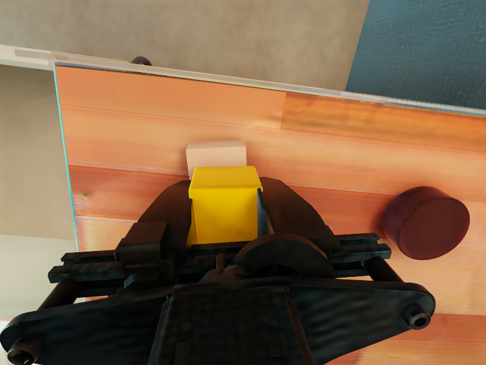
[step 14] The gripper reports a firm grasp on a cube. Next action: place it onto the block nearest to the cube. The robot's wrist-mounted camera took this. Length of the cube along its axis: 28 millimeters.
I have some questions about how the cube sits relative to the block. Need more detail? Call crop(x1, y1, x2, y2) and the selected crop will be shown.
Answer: crop(120, 70, 280, 230)
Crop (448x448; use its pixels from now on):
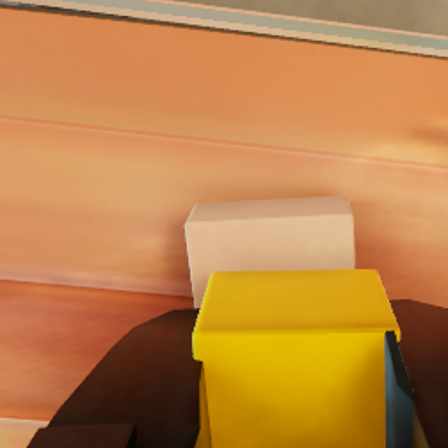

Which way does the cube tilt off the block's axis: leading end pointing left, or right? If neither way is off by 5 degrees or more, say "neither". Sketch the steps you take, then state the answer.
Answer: Leading end at (296, 344)
20 mm back along its center line: (297, 397)
If it were straight, that would be at (295, 399)
The difference has a component of 2.3 px right
At about 6.63 px/mm, that's 2.3 / 6.63 = 0.3 mm
Its back end leans asin(0.3 / 20) = 1° that way, so its leading end points left
Answer: neither

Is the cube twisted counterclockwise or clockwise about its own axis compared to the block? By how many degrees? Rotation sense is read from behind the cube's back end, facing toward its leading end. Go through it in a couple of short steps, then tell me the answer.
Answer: Across its leading end, its midline runs from (214, 346) to (376, 343)
Matched to the block, that would run from (215, 350) to (376, 339)
So it's rolled about 3° clockwise
Answer: 3 degrees clockwise

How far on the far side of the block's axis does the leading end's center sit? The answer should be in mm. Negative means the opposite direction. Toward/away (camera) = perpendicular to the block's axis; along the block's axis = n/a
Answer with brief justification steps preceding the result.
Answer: Leading end at (296, 344), block at (275, 297)
Gap along the axis ≈ 2.0 mm
Pushed straight on, it lands at (296, 340)
Its miss has a component of 41.7 px away from the camera
Scale that way ≈ 5.22 px/mm
Offset = 41.7 / 5.22 = 8.0 mm
Answer: +8.0

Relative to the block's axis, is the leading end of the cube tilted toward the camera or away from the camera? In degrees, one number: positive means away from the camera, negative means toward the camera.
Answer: +1
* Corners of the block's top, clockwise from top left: (182, 222), (354, 213), (359, 366), (201, 375)
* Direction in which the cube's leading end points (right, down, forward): [-0.07, -0.36, 0.93]
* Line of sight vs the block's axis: 21 degrees
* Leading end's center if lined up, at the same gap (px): (274, 301)
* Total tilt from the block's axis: 2 degrees
